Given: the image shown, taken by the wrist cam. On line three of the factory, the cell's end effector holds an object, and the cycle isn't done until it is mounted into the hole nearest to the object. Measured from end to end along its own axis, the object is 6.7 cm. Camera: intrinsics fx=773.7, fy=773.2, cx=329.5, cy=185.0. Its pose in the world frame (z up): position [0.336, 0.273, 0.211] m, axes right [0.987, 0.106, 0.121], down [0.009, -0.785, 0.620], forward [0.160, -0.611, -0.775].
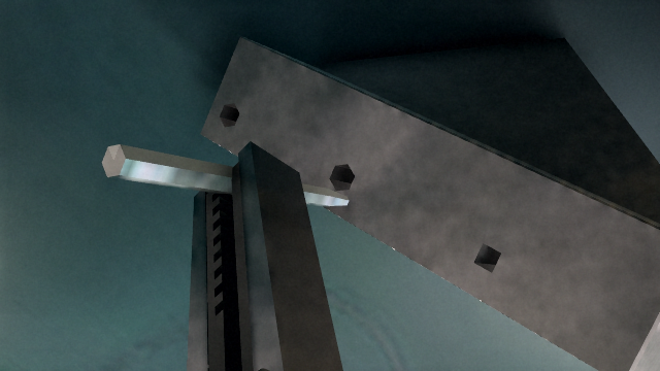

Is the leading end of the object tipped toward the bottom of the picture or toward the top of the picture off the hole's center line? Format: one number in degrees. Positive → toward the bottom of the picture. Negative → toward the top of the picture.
0
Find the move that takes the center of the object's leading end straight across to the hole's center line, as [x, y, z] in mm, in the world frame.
[-3.2, 2.3, -7.1]
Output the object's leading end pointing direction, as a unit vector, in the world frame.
[0.70, -0.53, -0.49]
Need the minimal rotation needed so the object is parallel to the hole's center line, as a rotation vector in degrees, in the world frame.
[0, 0, 0]
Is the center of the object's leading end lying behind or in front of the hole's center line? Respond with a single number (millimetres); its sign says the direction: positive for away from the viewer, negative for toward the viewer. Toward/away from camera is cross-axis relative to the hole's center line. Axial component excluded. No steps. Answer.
-6.2
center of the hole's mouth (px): (342, 177)
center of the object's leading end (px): (344, 201)
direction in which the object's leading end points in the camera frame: [0.57, 0.12, 0.81]
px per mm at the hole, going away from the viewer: 3.4
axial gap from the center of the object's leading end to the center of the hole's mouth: 5.7 mm
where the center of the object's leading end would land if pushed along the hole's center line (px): (358, 203)
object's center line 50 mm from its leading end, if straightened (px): (189, 171)
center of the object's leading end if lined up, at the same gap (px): (328, 174)
